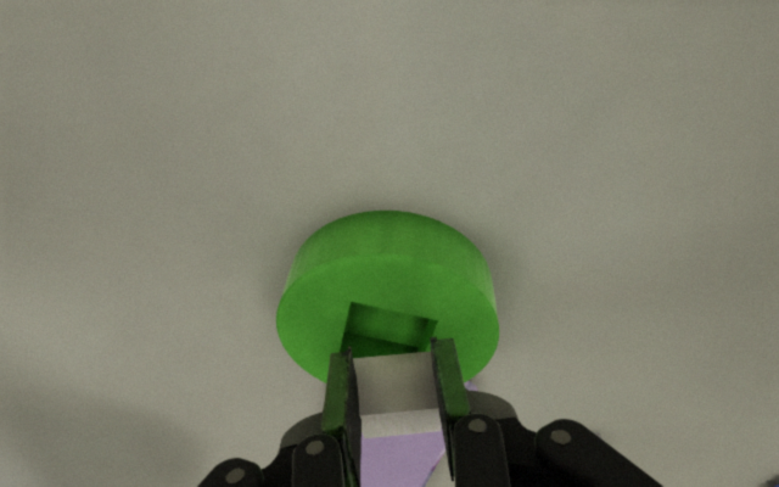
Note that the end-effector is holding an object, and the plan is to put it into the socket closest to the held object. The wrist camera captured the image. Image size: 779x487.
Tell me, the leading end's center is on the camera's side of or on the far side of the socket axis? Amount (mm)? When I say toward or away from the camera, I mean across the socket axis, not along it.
far side, 1.7 mm
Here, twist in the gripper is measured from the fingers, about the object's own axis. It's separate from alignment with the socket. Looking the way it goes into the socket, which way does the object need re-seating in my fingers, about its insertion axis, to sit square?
Counterclockwise
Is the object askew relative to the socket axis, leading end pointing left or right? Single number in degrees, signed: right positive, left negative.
-9
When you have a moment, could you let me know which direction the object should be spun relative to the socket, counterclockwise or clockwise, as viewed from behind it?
Clockwise
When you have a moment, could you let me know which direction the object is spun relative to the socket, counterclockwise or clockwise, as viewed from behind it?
Counterclockwise
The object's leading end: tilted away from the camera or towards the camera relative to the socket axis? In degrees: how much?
towards, 13°
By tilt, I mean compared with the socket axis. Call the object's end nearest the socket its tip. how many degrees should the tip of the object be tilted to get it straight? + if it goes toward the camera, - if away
-13°
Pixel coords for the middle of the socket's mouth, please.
(386, 338)
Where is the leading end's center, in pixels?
(394, 369)
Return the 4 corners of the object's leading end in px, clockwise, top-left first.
(352, 358), (435, 350), (432, 379), (358, 386)
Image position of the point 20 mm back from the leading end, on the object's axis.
(400, 423)
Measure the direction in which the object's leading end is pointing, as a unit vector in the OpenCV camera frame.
[-0.09, -0.79, 0.60]
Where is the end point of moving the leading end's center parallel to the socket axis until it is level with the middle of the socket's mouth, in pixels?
(396, 341)
